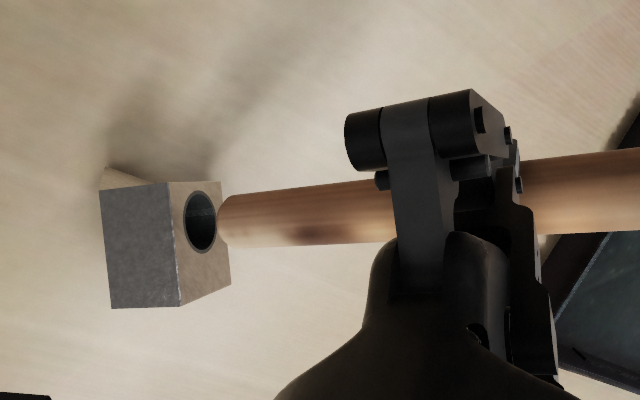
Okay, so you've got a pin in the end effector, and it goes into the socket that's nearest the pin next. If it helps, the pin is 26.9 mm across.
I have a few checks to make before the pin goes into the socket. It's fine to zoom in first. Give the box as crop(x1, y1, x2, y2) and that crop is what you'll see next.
crop(110, 70, 390, 350)
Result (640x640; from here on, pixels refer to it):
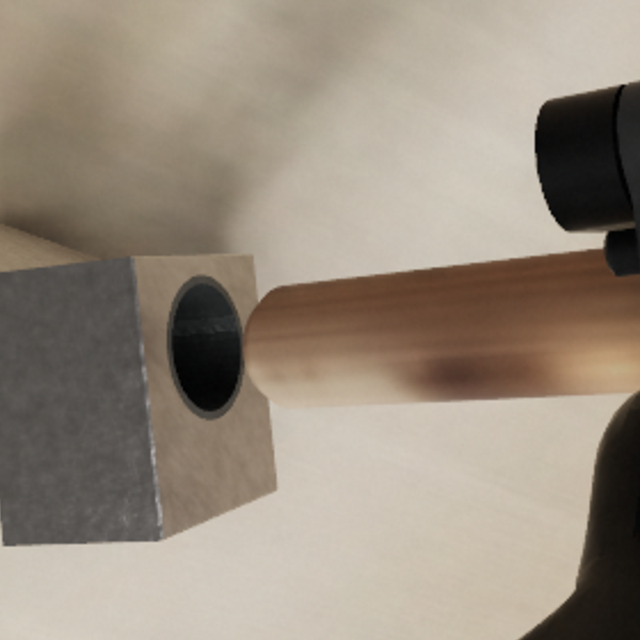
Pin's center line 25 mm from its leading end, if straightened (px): (382, 338)
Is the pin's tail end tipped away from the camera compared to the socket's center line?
No
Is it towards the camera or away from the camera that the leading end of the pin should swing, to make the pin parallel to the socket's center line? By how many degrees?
12.5 degrees towards
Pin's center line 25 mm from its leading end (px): (369, 340)
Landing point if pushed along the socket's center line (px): (207, 354)
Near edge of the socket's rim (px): (172, 350)
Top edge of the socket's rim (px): (202, 283)
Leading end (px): (277, 348)
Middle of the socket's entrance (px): (208, 347)
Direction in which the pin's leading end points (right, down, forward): [-0.86, 0.09, 0.51]
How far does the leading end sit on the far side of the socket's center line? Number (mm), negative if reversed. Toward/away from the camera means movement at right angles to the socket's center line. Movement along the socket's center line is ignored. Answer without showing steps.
0
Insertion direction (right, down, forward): [-0.95, 0.09, 0.31]
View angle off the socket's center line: 58.7 degrees
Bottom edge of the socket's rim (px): (213, 411)
